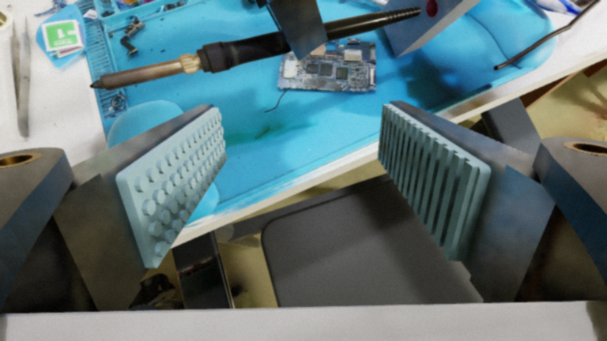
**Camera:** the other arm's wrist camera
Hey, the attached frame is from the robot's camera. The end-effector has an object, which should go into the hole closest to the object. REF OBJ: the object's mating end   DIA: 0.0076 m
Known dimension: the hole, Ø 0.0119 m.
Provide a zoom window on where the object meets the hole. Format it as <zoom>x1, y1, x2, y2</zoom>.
<zoom>390, 0, 490, 100</zoom>
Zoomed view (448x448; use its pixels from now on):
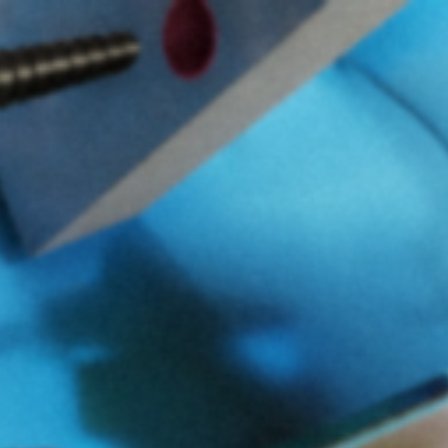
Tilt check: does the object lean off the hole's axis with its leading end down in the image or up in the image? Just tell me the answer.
Down
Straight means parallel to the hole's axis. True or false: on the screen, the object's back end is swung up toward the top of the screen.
True
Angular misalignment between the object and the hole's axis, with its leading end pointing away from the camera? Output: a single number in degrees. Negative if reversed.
6.5
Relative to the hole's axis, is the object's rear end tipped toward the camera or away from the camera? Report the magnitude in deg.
Toward, 6.5 deg
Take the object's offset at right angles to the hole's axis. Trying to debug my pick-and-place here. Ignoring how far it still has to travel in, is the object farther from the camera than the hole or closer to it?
Farther
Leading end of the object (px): [129, 49]
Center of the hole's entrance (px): [188, 38]
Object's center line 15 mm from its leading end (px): [60, 65]
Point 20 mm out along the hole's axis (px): [89, 76]
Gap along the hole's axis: 6.4 mm
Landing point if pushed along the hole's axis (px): [159, 38]
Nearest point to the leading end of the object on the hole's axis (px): [157, 50]
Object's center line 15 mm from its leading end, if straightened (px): [55, 77]
